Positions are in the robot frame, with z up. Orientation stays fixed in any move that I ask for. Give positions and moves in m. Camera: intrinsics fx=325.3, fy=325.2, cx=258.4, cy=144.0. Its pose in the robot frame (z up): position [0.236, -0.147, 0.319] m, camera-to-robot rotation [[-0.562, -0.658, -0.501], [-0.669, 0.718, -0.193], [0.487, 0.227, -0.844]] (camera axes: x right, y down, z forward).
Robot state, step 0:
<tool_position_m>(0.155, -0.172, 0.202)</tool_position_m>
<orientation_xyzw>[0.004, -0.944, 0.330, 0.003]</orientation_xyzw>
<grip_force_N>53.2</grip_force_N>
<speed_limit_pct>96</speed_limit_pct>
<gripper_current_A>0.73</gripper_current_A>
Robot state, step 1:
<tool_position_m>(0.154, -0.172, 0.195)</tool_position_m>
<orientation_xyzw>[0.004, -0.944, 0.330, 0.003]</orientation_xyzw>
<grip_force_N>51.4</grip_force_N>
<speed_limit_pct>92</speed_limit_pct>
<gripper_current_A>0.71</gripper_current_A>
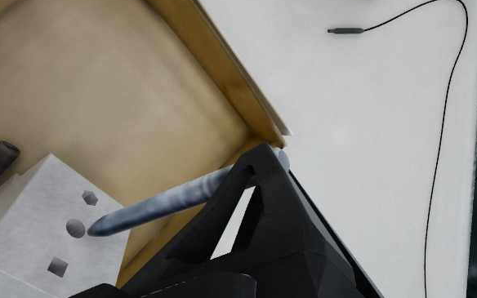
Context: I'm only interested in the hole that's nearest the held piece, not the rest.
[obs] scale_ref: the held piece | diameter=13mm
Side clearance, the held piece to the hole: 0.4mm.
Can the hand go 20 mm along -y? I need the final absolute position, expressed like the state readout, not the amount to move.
(0.154, -0.192, 0.195)
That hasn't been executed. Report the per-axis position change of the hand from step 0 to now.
(-0.001, 0.000, -0.007)
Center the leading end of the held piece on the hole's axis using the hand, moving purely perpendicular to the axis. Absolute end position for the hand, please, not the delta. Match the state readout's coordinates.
(0.160, -0.174, 0.191)
